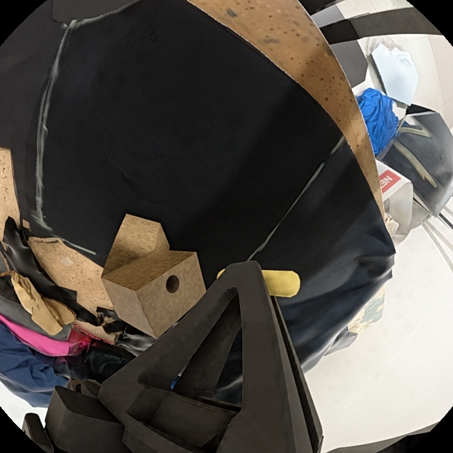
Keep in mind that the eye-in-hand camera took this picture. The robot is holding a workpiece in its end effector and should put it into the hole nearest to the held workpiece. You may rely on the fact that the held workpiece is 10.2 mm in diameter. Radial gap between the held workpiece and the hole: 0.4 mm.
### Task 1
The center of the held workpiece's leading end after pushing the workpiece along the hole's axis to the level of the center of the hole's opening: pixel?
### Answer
[174, 271]
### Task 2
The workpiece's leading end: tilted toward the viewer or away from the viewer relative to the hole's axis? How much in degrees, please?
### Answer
away, 7 degrees
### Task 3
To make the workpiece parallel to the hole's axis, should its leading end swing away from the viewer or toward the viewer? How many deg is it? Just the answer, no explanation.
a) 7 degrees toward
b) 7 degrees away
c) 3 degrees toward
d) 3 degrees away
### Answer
a
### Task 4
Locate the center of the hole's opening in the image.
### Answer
[172, 284]
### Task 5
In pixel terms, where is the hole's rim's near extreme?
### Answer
[166, 283]
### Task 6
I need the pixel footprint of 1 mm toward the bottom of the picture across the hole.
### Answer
1.7
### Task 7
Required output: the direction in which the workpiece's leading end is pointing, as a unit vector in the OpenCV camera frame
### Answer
[-0.79, 0.07, 0.61]
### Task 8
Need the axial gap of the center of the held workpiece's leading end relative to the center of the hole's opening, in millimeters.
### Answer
32 mm
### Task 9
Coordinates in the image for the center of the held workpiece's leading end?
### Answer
[220, 278]
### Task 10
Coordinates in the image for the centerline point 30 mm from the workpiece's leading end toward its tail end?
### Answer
[277, 283]
